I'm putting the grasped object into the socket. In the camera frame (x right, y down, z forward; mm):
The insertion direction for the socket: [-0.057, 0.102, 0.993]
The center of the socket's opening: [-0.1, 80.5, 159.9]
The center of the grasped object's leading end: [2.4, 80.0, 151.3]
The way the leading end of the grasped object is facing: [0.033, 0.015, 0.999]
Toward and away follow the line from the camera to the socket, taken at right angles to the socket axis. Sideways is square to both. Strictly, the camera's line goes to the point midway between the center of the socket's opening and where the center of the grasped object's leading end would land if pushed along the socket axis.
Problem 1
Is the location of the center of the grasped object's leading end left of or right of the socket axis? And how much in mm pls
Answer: 1.9 mm right
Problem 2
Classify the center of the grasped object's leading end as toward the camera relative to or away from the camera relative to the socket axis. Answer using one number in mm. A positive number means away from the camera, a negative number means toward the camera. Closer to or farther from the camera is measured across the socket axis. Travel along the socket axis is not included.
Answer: 0.6
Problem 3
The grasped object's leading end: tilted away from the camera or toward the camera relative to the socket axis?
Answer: Toward
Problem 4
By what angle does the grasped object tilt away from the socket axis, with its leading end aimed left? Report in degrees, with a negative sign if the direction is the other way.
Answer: -5.9
